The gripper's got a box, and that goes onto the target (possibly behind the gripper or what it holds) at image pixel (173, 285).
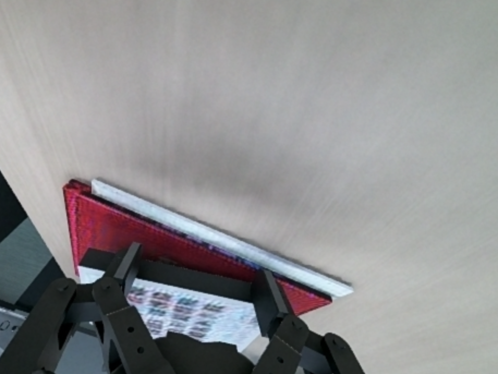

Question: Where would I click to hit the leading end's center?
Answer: (174, 300)

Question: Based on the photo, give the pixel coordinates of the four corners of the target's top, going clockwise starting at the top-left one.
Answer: (60, 186), (334, 302), (237, 342), (74, 275)

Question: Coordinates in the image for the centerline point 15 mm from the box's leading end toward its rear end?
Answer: (171, 317)

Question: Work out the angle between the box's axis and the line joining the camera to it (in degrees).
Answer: 62 degrees

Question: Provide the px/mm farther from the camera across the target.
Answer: 0.4

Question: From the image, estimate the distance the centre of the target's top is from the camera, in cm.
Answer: 23.5 cm

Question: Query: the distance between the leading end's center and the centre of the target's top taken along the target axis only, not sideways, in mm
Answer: 21 mm

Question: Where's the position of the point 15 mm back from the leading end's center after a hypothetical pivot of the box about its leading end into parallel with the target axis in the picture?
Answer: (169, 317)

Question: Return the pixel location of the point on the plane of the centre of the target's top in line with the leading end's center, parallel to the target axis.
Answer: (180, 279)

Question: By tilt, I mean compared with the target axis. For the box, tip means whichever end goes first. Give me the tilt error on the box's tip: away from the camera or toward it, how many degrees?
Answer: Away from the camera, 6°

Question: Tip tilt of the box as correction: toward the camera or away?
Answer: As correction, the tip should be tilted 6° toward the camera.

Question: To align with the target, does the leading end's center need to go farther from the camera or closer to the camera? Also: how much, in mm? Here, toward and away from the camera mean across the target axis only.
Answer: Unclear from this view: somewhere between 10 mm farther and 21 mm farther. I'd look again from closer, or from another side.

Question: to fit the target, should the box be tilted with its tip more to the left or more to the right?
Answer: right

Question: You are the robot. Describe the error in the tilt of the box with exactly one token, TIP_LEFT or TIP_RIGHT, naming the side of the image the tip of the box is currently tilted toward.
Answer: TIP_LEFT

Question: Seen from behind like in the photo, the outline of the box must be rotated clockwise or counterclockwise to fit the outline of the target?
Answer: clockwise

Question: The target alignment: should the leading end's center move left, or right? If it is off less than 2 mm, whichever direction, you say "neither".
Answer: Left
